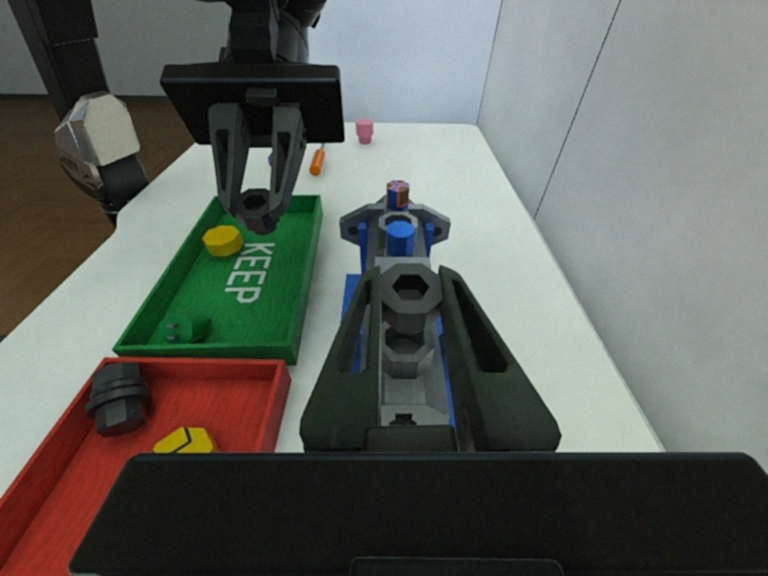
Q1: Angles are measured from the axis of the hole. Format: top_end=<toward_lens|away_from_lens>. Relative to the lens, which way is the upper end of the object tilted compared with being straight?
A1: top_end=toward_lens

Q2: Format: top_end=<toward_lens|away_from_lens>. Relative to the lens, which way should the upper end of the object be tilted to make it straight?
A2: top_end=away_from_lens

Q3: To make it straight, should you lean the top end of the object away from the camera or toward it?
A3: away
